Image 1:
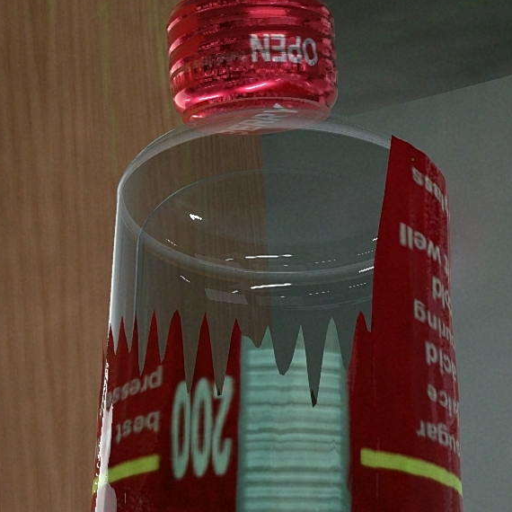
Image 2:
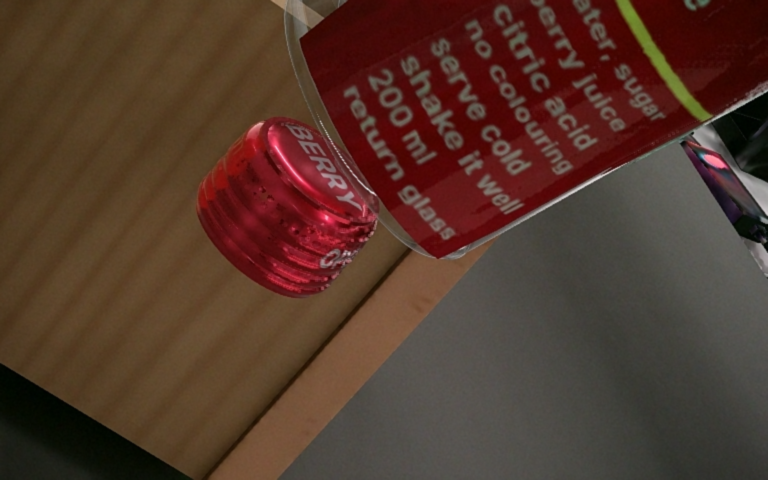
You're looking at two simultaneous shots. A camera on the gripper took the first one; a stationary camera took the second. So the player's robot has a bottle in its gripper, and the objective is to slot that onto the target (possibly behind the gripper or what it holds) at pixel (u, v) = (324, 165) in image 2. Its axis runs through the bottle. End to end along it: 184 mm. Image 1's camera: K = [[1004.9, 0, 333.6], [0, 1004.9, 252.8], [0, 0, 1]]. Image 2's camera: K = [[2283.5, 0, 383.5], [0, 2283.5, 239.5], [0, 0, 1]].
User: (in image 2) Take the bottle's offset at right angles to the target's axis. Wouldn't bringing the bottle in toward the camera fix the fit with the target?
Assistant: No
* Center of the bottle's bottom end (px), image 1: (283, 186)
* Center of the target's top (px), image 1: (257, 122)
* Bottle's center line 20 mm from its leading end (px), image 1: (281, 296)
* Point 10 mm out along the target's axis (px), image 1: (260, 180)
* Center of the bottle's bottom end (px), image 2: (361, 126)
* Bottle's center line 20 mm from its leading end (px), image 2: (464, 69)
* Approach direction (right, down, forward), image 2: [-0.61, 0.68, 0.40]
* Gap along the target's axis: 11.2 mm
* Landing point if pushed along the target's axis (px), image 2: (320, 173)
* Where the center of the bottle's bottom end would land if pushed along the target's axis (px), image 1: (279, 120)
